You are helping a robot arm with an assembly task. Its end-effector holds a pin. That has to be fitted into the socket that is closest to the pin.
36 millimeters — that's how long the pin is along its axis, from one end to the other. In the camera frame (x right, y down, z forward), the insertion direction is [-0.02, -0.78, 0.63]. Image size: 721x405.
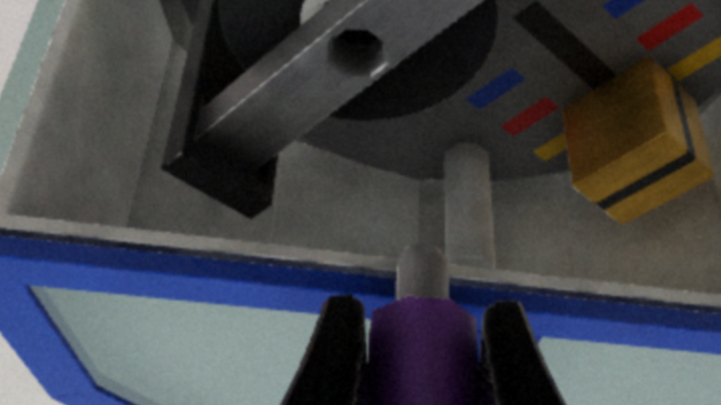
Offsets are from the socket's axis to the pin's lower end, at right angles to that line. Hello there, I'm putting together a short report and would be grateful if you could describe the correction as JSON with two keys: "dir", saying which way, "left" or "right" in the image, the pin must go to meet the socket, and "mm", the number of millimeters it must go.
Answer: {"dir": "left", "mm": 12.1}
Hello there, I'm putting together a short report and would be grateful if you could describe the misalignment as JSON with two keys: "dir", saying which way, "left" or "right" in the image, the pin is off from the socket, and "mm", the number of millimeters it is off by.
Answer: {"dir": "right", "mm": 12.1}
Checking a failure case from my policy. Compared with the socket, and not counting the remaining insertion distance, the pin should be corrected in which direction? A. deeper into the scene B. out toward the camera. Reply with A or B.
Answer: B
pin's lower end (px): (422, 251)
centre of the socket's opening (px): (357, 53)
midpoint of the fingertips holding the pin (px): (422, 352)
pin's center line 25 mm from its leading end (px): (421, 387)
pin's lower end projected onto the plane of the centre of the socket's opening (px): (421, 96)
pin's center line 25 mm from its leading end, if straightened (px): (422, 386)
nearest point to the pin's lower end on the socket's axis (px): (347, 211)
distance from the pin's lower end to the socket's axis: 15.6 mm
